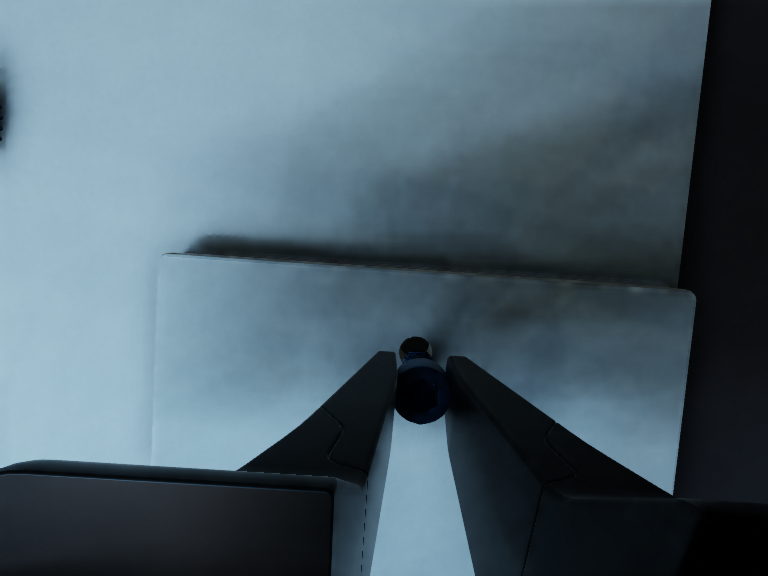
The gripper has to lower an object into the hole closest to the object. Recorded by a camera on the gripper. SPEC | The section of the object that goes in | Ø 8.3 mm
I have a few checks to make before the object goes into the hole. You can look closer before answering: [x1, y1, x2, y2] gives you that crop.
[370, 300, 470, 400]
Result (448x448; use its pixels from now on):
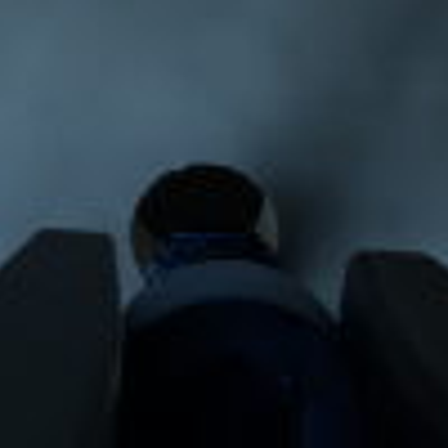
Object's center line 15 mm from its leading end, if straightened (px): (222, 348)
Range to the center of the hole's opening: 13.1 cm
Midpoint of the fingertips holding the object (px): (198, 333)
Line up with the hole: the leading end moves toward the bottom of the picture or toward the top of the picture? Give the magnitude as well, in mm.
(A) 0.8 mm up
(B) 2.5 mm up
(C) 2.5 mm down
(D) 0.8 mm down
B
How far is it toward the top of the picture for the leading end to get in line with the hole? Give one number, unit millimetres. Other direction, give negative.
+2.5
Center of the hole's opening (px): (204, 235)
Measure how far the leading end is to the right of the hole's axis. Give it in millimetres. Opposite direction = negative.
+0.5
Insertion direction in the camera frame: [0.04, -0.07, 1.00]
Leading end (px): (213, 284)
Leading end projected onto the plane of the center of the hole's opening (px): (212, 275)
